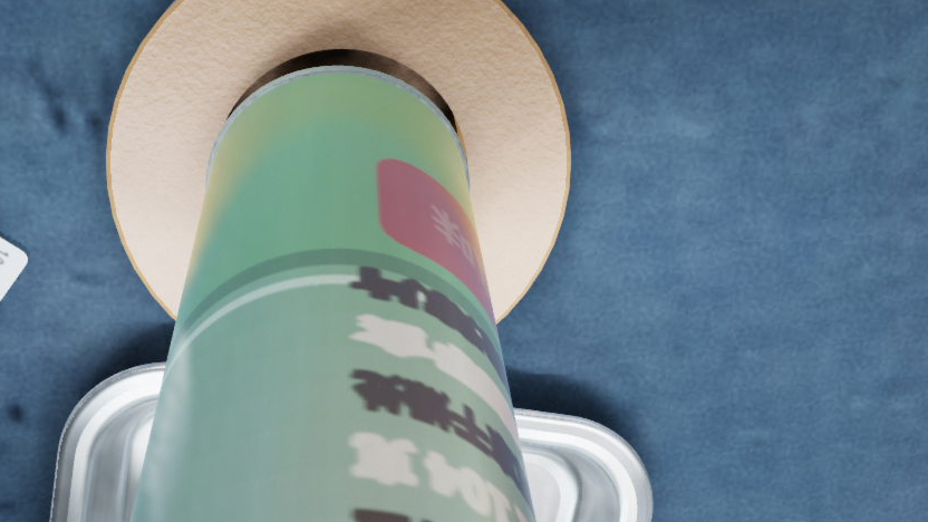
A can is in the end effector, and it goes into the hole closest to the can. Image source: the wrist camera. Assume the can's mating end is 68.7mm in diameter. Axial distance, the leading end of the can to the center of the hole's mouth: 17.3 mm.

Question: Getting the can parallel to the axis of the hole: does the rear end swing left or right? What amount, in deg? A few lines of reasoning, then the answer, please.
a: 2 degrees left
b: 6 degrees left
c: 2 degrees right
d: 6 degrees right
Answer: Leading end at [338, 188]
50 mm back along its center line: [337, 285]
If it were straight, that would be at [342, 251]
The difference has a component of 6.6 px left
At about 4.45 px/mm, that's 6.6 / 4.45 = 1.5 mm
Its rear end leans asin(1.5 / 50) = 2° that way, so its leading end points right
Answer: c
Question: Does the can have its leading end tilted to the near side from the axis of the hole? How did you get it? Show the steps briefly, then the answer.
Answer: If it were straight, the can would be seen about 17° from end-on
It's seen about 26° from end-on
Its rear end leans 26 - 17 = 9° to the far side, so its leading end points to the near side
Answer: Yes
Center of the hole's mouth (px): [342, 174]
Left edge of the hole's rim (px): [214, 181]
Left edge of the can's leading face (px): [207, 194]
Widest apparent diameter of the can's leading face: 262 px
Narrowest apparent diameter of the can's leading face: 234 px
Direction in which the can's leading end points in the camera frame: [-0.06, -0.45, 0.89]
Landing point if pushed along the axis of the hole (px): [337, 170]
